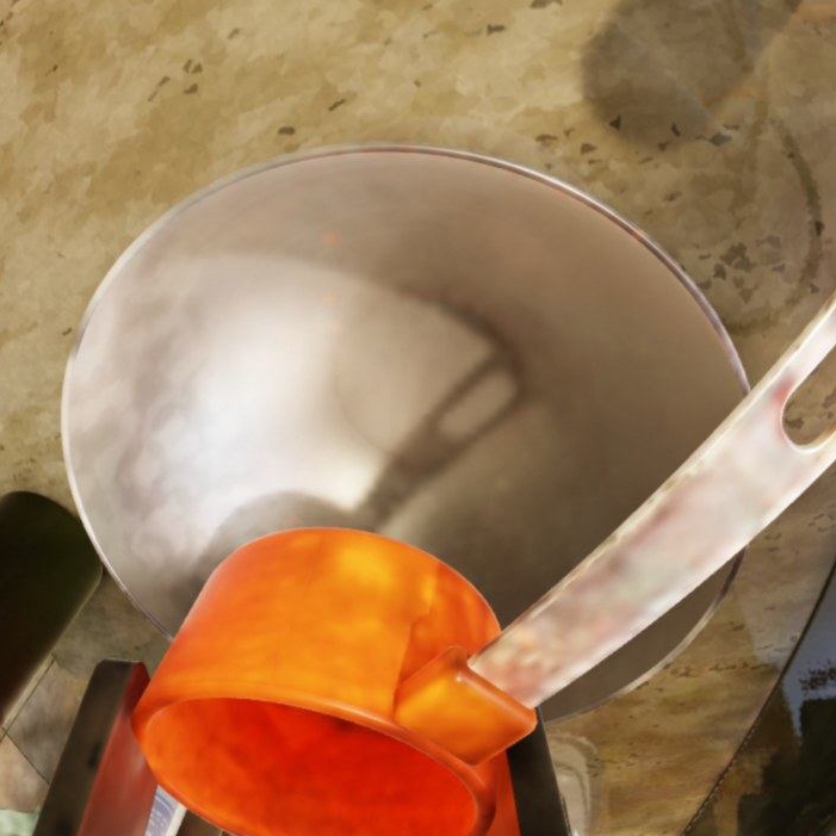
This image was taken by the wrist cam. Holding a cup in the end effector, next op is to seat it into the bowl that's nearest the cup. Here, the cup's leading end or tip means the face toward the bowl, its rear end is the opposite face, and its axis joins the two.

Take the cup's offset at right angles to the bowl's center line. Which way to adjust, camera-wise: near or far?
Near.
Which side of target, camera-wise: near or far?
Far.
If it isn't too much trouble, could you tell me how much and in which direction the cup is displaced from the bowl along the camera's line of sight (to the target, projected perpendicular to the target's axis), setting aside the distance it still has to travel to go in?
15.9 mm away from the camera
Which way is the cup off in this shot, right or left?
It's off to the left.
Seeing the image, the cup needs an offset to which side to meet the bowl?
The right
